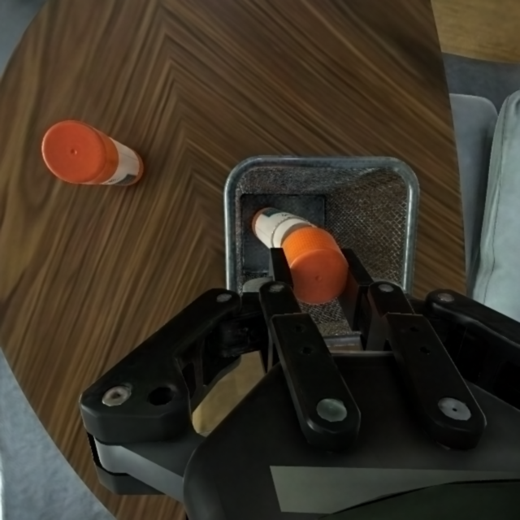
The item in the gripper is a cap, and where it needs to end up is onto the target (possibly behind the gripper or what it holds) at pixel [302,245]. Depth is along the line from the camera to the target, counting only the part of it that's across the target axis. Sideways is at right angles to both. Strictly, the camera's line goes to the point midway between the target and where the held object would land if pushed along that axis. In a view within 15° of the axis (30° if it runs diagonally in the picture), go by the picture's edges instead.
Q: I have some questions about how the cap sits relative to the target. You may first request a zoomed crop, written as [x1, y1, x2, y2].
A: [250, 190, 350, 290]
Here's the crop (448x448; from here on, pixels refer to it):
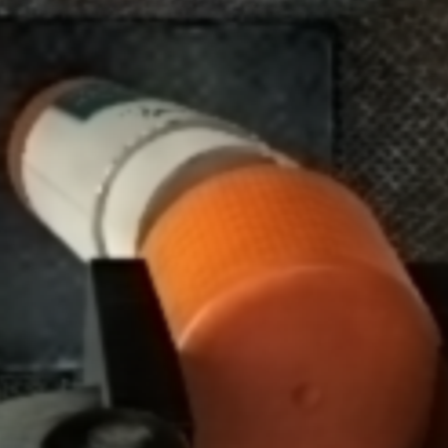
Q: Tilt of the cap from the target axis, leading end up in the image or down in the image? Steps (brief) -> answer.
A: Leading end at [261, 285]
20 mm back along its center line: [296, 373]
If it were straight, that would be at [322, 322]
The difference has a component of 56.8 px down in the image
At about 10.48 px/mm, that's 56.8 / 10.48 = 5.4 mm
Its rear end leans asin(5.4 / 20) = 16° that way, so its leading end points up in the image
Answer: Up
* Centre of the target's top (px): [235, 246]
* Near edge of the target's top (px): [150, 195]
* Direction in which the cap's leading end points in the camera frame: [-0.05, -0.44, 0.90]
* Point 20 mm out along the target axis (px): [288, 276]
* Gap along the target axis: 15.6 mm
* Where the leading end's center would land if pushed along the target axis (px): [222, 260]
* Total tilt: 16°
